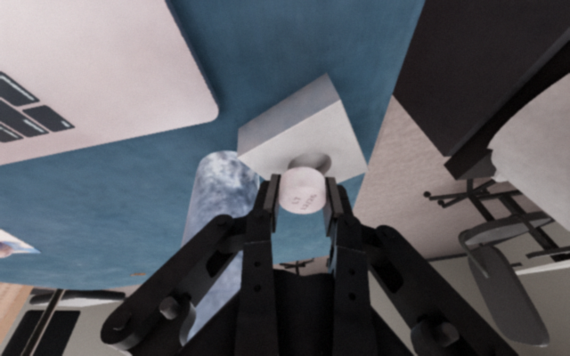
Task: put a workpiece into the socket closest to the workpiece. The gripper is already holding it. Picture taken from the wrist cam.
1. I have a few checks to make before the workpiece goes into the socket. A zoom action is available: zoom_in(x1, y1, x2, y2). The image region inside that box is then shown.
zoom_in(240, 120, 350, 230)
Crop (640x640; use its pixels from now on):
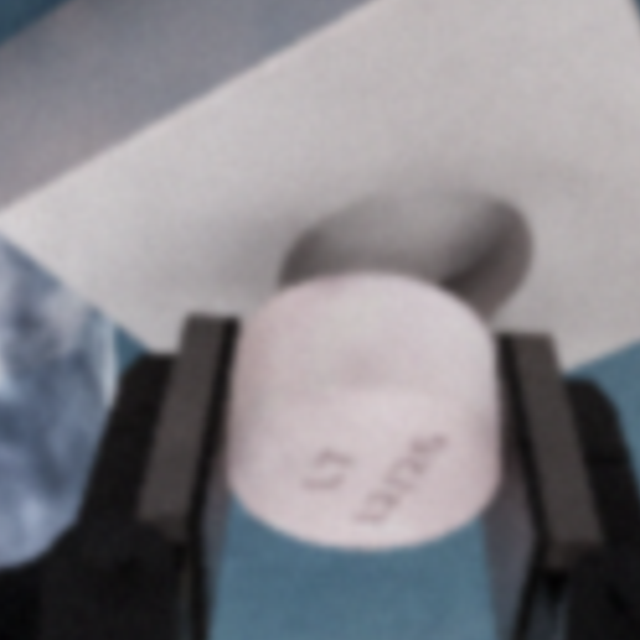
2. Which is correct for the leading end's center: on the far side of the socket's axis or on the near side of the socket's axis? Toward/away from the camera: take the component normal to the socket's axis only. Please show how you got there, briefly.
Leading end at [363, 363], socket at [405, 275]
Gap along the axis ≈ 15.7 mm
Pushed straight in, it lands at [344, 266]
Its miss has a component of 22.5 px to the near side
Scale that way ≈ 4.67 px/mm
Offset = 22.5 / 4.67 = 4.8 mm
Answer: near side
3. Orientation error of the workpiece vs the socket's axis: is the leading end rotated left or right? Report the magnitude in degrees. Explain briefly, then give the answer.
Leading end at [363, 363]
10 mm back along its center line: [363, 427]
If it were straight, that would be at [377, 431]
The difference has a component of 13.3 px left
At about 8.39 px/mm, that's 13.3 / 8.39 = 1.6 mm
Its tail end leans asin(1.6 / 10) = 9° that way, so its leading end points right
Answer: 9° right
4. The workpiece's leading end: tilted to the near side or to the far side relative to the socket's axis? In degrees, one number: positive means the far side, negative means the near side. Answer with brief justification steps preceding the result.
If it were straight, the workpiece would be seen about 56° from end-on
It's seen about 50° from end-on
Its tail end leans 56 - 50 = 6° to the near side, so its leading end points to the far side
Answer: 6
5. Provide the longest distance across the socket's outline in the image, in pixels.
262
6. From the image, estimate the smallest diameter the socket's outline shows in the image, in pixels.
162
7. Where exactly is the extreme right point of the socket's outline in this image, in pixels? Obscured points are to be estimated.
[534, 246]
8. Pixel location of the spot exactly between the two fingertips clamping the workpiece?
[361, 411]
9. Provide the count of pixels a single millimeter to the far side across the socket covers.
4.6
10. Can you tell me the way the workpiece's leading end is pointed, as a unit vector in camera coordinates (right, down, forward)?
[0.07, -0.75, 0.66]
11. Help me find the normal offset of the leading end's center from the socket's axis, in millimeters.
9.1
